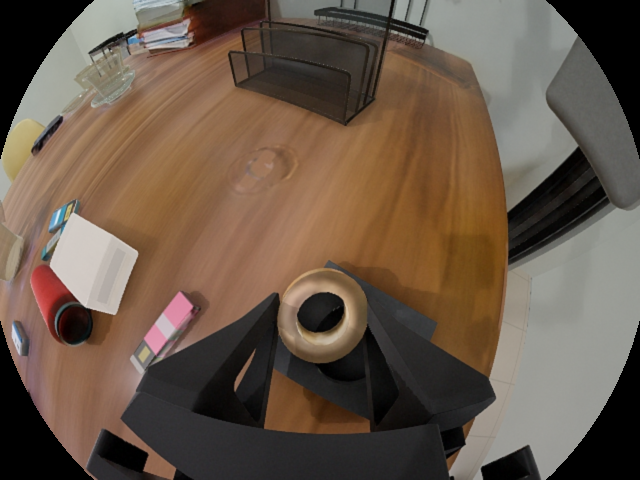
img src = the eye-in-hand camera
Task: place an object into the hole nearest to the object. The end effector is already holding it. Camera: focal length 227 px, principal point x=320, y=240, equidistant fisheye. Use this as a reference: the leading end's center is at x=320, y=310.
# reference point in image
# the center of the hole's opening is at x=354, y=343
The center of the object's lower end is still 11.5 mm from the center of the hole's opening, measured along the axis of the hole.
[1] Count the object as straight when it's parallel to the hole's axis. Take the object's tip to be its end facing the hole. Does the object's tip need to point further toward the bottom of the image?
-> Yes

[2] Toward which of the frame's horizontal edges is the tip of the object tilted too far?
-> Toward the top edge

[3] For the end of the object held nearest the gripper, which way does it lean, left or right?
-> left

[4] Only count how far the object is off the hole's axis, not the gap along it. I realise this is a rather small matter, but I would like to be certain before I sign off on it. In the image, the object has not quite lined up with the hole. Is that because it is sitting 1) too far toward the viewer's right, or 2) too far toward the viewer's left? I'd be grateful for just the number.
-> 2

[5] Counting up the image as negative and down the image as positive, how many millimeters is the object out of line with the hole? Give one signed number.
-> -18.9 mm

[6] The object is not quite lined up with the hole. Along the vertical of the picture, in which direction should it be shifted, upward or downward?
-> Downward
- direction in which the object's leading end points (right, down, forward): [0.03, 0.07, 1.00]
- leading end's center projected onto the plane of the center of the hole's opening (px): x=319, y=312
